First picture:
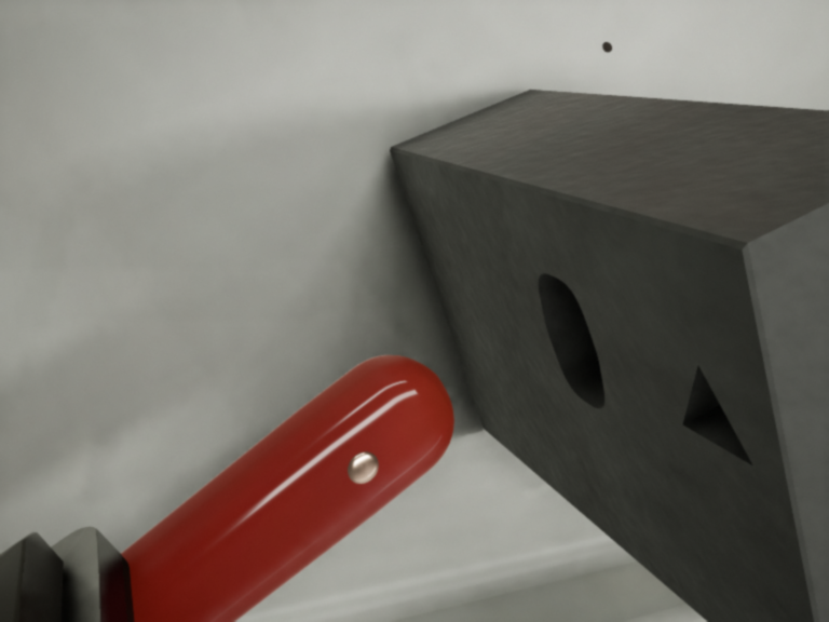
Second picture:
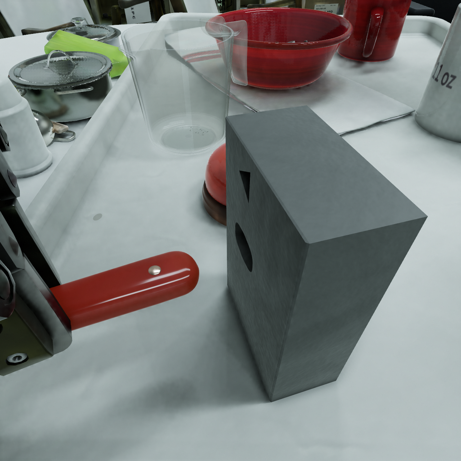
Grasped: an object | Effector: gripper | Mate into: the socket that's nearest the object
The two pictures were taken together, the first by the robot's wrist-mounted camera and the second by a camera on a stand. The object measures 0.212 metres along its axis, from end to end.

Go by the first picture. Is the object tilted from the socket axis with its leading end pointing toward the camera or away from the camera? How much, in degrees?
1° away

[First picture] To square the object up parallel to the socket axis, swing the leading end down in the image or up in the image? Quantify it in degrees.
12° down

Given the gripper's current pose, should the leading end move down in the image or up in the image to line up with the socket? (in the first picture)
Down

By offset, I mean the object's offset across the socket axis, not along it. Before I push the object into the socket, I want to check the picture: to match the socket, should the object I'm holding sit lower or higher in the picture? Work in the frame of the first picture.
lower

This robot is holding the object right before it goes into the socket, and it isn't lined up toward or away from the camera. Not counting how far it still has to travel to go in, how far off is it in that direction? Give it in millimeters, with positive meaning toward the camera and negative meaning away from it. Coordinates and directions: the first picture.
-5.2 mm
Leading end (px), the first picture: (439,381)
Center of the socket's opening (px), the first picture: (570,341)
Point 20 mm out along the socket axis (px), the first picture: (450,401)
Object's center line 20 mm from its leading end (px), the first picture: (330,467)
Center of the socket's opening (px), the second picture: (243,246)
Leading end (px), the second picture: (197,266)
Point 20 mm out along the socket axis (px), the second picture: (193,257)
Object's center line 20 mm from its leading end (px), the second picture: (147,281)
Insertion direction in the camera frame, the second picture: [0.96, -0.20, 0.21]
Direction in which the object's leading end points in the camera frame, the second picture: [0.89, -0.24, 0.39]
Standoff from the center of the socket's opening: 18.9 mm
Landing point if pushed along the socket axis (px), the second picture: (242,256)
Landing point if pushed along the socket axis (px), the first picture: (549,328)

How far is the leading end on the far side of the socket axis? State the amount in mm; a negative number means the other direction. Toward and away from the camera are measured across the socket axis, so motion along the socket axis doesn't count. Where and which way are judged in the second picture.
4.9

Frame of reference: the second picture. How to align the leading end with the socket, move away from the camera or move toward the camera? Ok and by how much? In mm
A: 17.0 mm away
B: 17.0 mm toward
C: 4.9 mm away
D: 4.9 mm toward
D

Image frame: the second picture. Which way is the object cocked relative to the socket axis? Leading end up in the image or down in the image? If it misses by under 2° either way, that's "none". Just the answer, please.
Up
